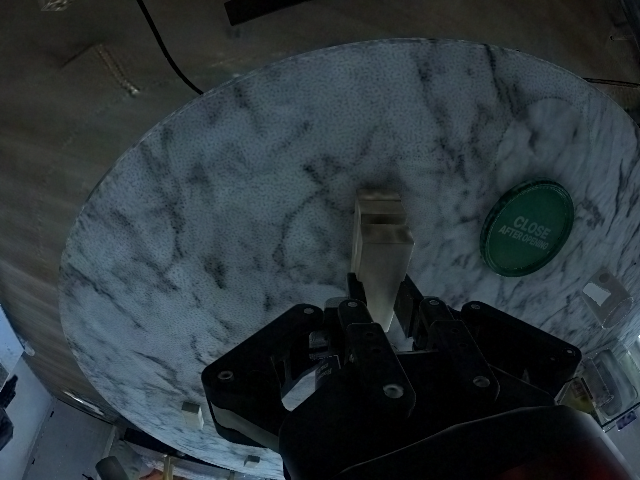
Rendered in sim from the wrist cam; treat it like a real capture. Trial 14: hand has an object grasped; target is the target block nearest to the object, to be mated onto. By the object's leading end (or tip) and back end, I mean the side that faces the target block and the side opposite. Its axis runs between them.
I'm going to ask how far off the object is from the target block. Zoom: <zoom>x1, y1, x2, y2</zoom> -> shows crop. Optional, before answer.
<zoom>270, 150, 460, 340</zoom>
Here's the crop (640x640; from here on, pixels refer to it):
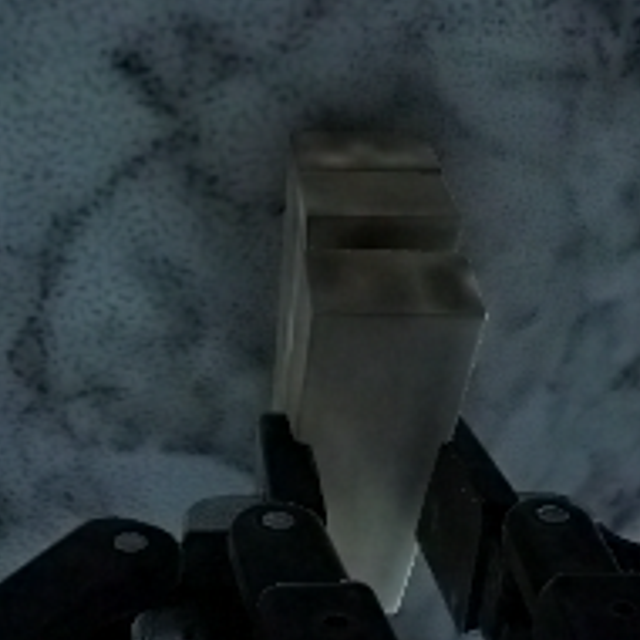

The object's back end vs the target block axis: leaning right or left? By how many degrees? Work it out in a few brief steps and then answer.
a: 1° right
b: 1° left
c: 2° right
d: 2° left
Leading end at [353, 424]
10 mm back along its center line: [360, 469]
If it were straight, that would be at [361, 465]
The difference has a component of 2.1 px left
At about 6.07 px/mm, that's 2.1 / 6.07 = 0.3 mm
Its back end leans asin(0.3 / 10) = 2° that way, so its leading end points right
So: d

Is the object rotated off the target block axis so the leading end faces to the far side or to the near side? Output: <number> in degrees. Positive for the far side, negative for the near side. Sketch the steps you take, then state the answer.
Leading end at [353, 424]
10 mm back along its center line: [360, 469]
If it were straight, that would be at [361, 465]
The difference has a component of 3.7 px to the far side
At about 4.29 px/mm, that's 3.7 / 4.29 = 0.9 mm
Its back end leans asin(0.9 / 10) = 5° that way, so its leading end points to the near side
So: -5

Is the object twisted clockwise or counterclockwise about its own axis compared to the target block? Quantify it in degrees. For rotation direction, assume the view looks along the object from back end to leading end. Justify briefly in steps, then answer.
Across its leading end, its midline runs from [281, 424] to [423, 424]
Matched to the target block, that would run from [281, 425] to [424, 423]
So it's rolled about 1° clockwise
So: 1° clockwise

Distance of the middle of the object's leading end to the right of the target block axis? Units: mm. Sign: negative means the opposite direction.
-2.3

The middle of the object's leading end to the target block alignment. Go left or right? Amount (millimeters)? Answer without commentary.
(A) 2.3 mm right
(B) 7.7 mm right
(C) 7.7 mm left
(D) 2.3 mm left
A
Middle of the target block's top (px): [362, 403]
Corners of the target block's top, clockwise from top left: [304, 212], [466, 214], [402, 545], [275, 549]
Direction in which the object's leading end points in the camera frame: [0.01, -0.64, 0.77]
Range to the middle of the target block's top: 18.0 cm
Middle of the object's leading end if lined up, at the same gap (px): [366, 422]
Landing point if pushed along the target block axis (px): [349, 405]
